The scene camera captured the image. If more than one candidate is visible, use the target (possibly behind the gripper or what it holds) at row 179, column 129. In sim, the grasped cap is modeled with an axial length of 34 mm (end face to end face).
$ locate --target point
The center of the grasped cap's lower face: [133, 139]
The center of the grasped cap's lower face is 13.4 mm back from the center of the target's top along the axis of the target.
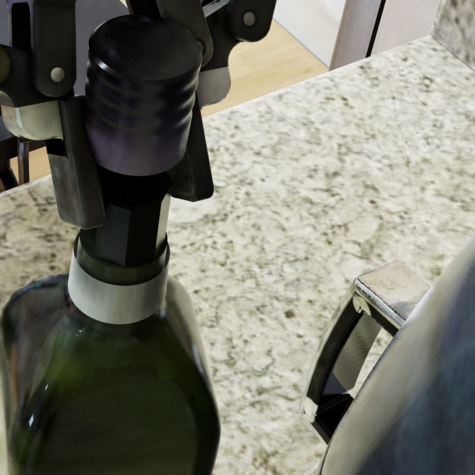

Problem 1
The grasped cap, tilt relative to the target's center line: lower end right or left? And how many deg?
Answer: 1° left
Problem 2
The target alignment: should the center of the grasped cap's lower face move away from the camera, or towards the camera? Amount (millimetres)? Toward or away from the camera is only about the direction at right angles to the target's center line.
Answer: 3 mm towards
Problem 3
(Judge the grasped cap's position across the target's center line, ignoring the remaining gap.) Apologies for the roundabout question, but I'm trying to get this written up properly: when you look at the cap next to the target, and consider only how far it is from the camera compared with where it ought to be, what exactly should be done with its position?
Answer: Move it closer to the camera
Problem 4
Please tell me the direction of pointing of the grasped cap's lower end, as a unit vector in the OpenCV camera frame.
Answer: [-0.16, 0.68, 0.71]
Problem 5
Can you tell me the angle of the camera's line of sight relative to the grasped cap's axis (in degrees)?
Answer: 49
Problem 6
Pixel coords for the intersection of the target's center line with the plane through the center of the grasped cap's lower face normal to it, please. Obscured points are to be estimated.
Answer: [133, 145]
